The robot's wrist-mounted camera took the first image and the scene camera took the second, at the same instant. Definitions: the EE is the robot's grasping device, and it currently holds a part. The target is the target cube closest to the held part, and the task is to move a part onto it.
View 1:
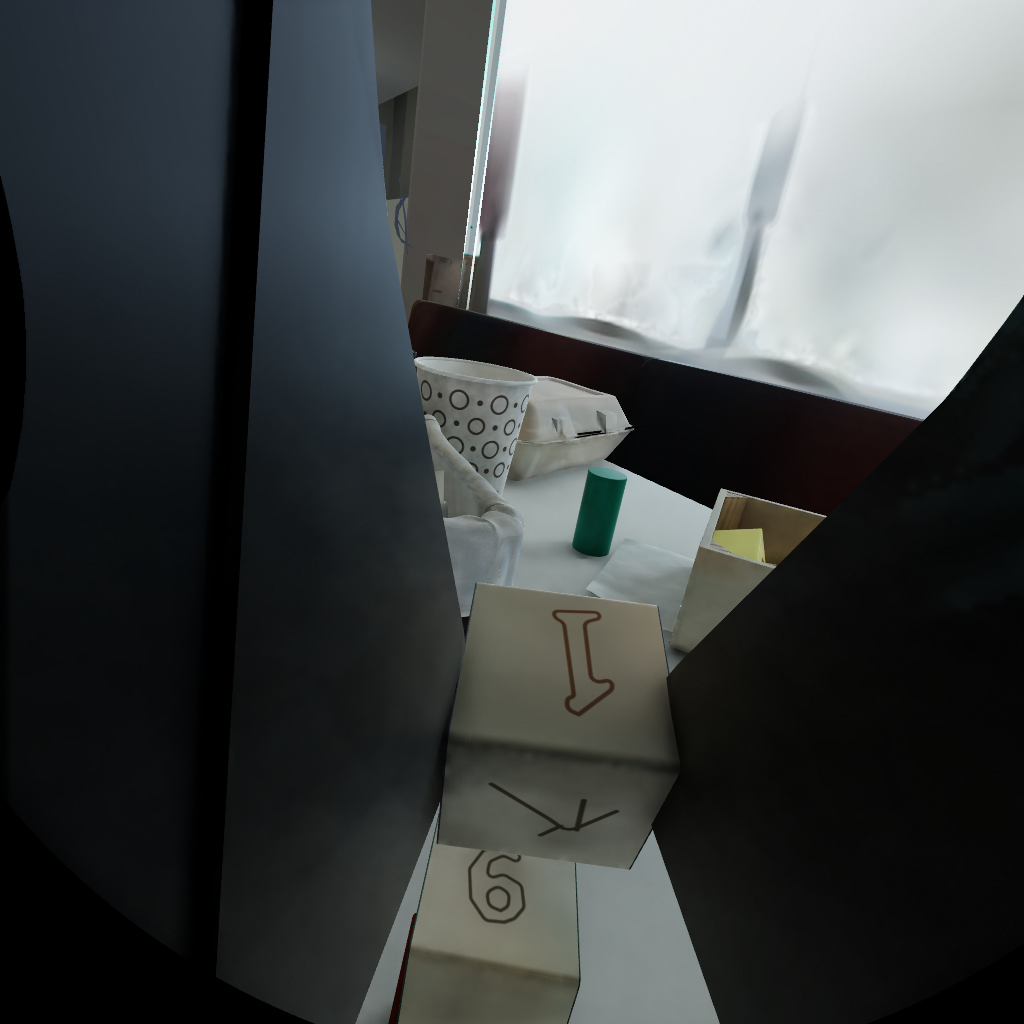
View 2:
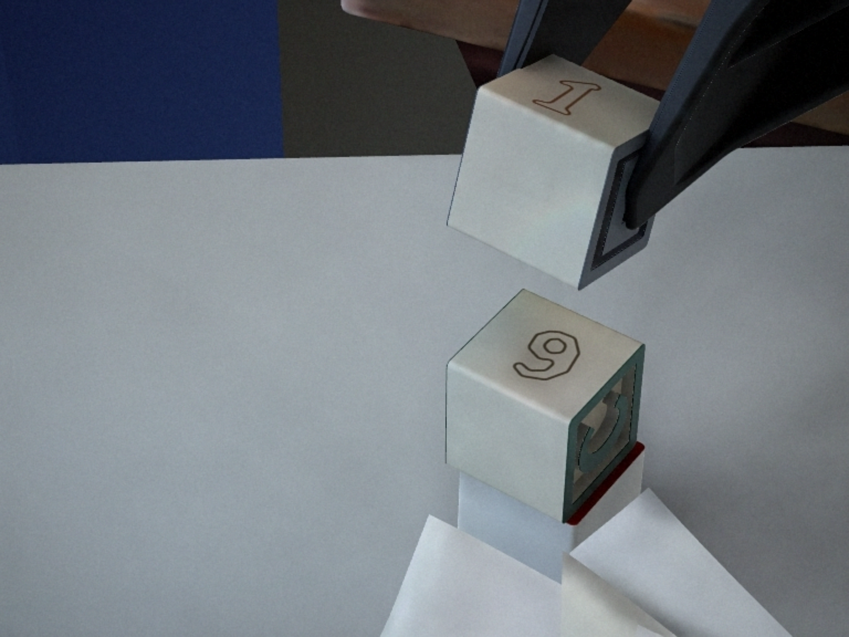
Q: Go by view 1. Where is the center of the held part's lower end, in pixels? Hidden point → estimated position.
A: (536, 770)

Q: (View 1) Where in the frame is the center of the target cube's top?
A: (501, 886)

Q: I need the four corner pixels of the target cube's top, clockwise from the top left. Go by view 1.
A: (438, 809), (576, 834), (582, 984), (406, 951)

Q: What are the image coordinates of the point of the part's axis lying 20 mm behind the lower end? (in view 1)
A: (551, 702)

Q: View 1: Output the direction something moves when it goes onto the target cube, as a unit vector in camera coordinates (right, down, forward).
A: [-0.16, 0.92, 0.35]

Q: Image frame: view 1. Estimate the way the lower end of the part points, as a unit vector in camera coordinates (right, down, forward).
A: [-0.09, 0.80, 0.60]

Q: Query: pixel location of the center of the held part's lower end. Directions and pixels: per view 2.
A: (547, 237)

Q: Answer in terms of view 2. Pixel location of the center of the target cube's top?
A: (546, 352)

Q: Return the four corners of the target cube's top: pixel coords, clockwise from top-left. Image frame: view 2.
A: (444, 362), (524, 285), (647, 342), (570, 423)

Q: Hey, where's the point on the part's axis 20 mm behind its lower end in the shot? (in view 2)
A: (572, 148)

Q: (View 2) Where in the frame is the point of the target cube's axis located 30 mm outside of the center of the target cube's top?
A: (553, 240)

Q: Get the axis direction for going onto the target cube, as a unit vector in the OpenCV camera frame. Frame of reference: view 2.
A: [-0.01, 0.75, 0.66]

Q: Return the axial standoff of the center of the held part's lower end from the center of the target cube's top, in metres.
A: 0.0299 m

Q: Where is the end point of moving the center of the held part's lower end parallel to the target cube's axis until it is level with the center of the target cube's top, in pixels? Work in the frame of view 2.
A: (540, 348)

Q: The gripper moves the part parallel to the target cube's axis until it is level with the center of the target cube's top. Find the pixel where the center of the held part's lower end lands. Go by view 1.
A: (509, 888)

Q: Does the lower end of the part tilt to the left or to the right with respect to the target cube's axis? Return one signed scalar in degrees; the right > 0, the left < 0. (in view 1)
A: +1

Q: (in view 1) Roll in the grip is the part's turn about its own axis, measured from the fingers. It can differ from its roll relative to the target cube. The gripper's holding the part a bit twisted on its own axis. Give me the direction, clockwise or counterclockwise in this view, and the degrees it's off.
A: Counterclockwise, 2°

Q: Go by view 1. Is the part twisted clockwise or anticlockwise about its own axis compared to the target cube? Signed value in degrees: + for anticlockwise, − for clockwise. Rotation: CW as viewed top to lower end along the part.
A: +1

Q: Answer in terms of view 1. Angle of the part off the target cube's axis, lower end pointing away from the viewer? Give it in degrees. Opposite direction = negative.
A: +17

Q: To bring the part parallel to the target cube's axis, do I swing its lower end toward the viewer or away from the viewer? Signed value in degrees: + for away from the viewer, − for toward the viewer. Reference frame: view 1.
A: -17

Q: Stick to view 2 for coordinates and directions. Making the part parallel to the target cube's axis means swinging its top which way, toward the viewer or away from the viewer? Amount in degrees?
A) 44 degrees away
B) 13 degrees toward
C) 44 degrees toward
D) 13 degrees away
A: B

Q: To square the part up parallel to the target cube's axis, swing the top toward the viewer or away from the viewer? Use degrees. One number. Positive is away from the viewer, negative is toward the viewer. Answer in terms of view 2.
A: -13
